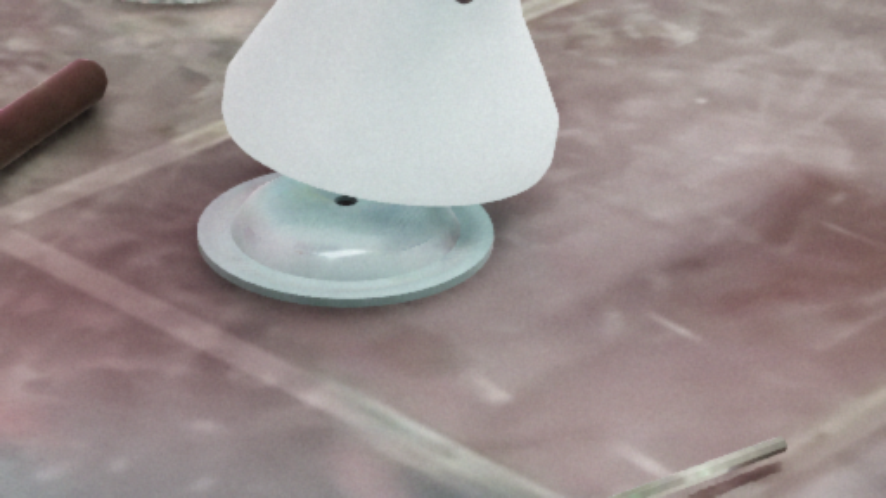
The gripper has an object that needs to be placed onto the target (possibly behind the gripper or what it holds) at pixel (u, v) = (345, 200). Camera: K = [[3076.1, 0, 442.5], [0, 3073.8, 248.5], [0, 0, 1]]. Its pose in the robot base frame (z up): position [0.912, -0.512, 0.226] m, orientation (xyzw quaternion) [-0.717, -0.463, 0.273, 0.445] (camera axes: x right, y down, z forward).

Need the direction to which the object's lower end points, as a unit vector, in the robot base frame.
[-0.01, -0.14, -0.99]
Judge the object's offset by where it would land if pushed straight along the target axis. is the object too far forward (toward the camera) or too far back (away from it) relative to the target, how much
too far back, 14.9 mm
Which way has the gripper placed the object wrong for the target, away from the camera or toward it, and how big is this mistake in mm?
Away from the camera, 14.9 mm.
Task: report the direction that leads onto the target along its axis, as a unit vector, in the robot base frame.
[0.00, 0.00, -1.00]
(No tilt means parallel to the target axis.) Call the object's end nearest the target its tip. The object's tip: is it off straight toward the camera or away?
Toward, by 3°.
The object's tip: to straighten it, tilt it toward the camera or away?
Away, by 3°.
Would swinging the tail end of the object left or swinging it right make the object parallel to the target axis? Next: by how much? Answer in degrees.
Left, 7°
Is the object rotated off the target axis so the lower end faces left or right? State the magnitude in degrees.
Left, 7°
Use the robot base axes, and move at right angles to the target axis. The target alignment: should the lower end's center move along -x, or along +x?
+x
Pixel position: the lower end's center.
[386, 137]
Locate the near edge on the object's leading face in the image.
[388, 204]
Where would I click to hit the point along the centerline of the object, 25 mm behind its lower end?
[407, 3]
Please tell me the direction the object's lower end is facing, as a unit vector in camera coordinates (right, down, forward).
[-0.15, 0.90, 0.41]
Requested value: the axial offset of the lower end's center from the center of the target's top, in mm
4.9 mm
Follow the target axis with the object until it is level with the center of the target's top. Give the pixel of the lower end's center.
[386, 163]
